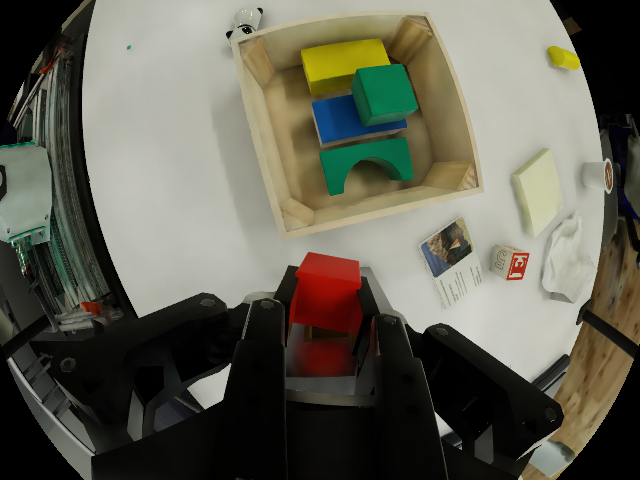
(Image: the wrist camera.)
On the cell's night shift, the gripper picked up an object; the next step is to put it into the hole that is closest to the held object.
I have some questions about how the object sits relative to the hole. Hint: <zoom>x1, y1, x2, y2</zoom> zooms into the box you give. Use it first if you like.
<zoom>240, 210, 400, 370</zoom>
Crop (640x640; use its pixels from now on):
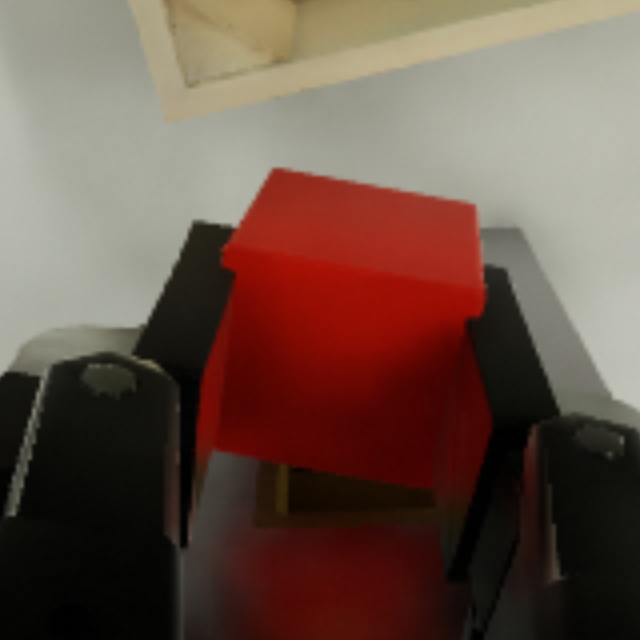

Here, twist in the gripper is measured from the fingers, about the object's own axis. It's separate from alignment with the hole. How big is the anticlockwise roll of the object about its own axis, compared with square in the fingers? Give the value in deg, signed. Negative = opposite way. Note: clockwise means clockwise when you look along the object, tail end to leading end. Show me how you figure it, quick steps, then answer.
Across its leading end, its midline runs from x=226, y=389 to x=437, y=429
Square in the fingers, that would run from x=224, y=394 to x=437, y=423
So it's rolled about 6° clockwise
Final answer: -6

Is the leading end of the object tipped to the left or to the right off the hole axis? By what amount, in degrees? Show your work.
Leading end at x=331, y=410
20 mm back along its center line: x=355, y=280
If it were straight, that would be at x=328, y=279
The difference has a component of 27.4 px to the right
At about 7.85 px/mm, that's 27.4 / 7.85 = 3.5 mm
Its tail end leans asin(3.5 / 20) = 10° that way, so its leading end points to the left
Final answer: left, 10 degrees

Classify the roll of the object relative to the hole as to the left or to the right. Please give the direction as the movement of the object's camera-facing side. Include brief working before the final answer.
Across its leading end, its midline runs from x=226, y=389 to x=437, y=429
Matched to the hole, that would run from x=224, y=396 to x=437, y=422
So it's rolled about 7° to the left
Final answer: left

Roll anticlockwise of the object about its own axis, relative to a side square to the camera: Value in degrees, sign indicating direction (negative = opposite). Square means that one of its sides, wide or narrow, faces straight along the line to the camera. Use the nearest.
-1

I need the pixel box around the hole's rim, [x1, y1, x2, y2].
[275, 377, 518, 513]

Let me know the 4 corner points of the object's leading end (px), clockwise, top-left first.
x=247, y=339, x=439, y=375, x=435, y=495, x=200, y=449

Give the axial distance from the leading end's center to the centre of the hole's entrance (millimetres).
5.4 mm

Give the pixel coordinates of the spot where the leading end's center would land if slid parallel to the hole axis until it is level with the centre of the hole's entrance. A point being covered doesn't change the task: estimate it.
x=332, y=442

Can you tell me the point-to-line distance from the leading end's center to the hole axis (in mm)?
8.0 mm
